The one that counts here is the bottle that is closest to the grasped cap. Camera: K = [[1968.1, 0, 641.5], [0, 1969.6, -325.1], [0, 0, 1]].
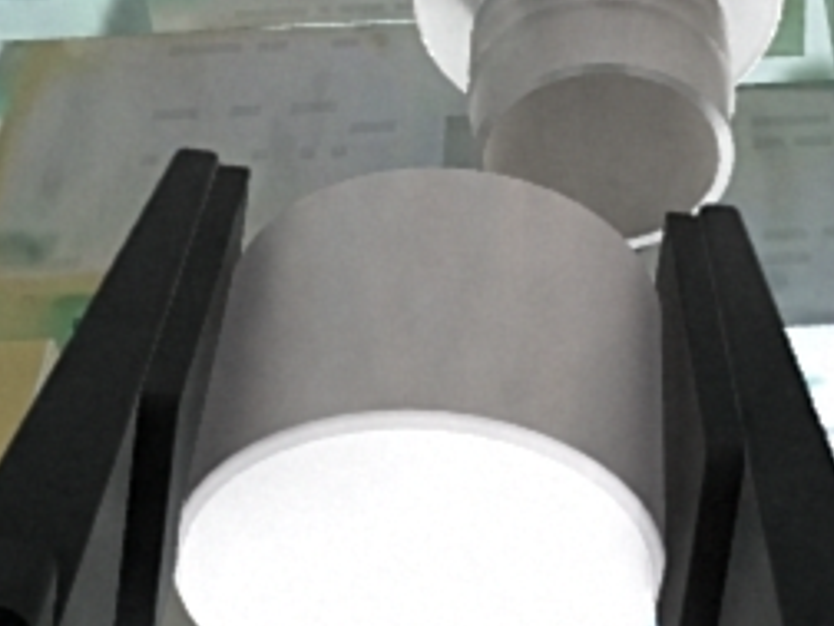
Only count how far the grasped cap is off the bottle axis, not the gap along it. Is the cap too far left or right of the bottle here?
left
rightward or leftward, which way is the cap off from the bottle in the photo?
leftward
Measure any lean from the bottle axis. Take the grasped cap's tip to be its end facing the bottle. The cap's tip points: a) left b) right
b
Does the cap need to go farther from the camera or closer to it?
Closer to the camera, by 4.5 mm.
